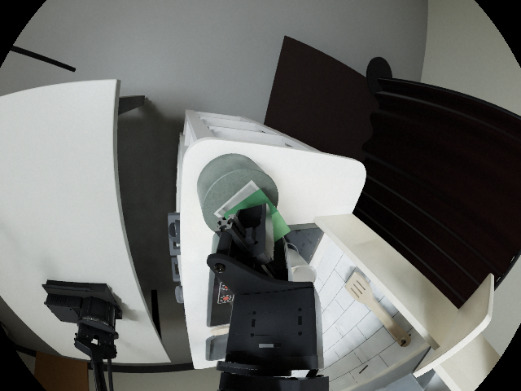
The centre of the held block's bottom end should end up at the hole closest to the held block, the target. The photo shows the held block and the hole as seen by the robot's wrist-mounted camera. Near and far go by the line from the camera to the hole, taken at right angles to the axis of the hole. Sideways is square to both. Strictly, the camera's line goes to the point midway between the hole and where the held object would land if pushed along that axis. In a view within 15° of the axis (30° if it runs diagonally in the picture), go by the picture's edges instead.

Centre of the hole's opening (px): (242,206)
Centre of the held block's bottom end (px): (248,210)
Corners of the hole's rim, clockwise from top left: (217,212), (250,183), (266,201), (235,227)
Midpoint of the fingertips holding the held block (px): (264,223)
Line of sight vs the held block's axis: 38°
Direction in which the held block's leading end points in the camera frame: [-0.36, -0.46, 0.81]
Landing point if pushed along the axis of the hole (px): (245,204)
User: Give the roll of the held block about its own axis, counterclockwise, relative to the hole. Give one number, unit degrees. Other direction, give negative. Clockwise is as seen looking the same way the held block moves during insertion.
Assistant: -6
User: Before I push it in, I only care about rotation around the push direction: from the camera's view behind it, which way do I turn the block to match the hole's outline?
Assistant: Counterclockwise
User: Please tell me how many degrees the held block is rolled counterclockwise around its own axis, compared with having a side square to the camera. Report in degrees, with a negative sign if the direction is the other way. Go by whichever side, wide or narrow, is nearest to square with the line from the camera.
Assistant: +6
